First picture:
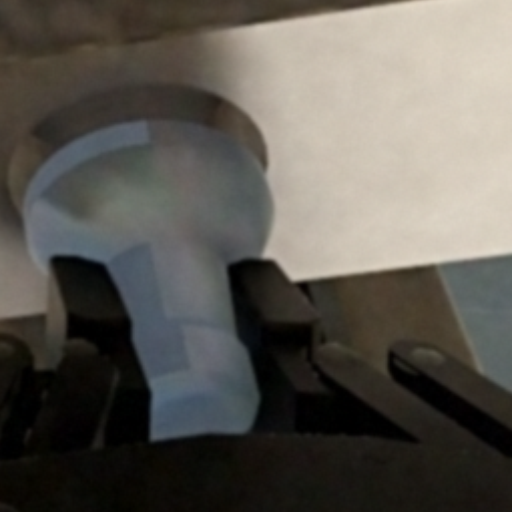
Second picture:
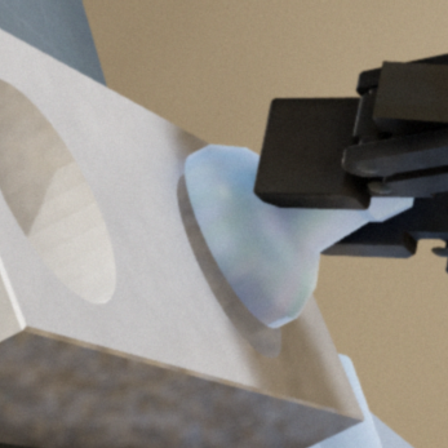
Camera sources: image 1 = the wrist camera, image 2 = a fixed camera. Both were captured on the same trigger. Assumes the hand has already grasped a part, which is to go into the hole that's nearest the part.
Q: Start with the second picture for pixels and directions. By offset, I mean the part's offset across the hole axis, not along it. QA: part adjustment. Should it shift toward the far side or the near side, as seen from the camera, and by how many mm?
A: Near side, 1 mm
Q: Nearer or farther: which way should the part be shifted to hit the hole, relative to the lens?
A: Nearer
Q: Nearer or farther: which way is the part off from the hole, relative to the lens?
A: Farther
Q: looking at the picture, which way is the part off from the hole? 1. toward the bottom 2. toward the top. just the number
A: 2
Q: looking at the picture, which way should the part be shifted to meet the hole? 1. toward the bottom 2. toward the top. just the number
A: 1
